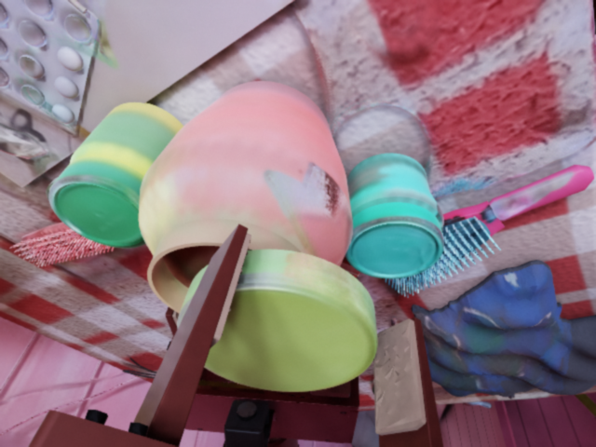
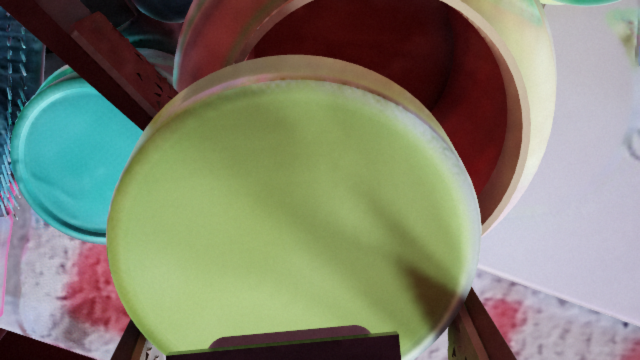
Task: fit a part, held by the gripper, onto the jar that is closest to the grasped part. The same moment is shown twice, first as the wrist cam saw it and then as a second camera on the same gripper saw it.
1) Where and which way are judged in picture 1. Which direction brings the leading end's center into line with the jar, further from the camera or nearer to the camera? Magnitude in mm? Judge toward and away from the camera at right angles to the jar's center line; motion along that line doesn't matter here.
Further, 7.5 mm
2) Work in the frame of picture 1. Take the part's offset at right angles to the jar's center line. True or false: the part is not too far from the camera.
True
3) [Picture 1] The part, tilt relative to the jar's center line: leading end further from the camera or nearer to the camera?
Further
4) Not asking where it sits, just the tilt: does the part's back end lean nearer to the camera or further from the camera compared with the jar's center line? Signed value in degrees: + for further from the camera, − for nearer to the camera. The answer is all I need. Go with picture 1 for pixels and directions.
-6.5
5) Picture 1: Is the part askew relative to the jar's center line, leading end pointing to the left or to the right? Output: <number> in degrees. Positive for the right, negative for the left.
+0.4
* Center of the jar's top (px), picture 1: (229, 294)
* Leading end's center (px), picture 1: (280, 315)
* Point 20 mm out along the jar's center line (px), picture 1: (219, 333)
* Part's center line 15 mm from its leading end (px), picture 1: (276, 345)
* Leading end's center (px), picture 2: (295, 223)
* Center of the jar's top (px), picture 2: (372, 141)
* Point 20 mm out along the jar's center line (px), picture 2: (378, 167)
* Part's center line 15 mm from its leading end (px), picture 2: (296, 256)
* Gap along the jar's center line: 10.0 mm
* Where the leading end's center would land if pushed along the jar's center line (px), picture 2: (297, 207)
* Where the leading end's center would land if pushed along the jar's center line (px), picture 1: (283, 296)
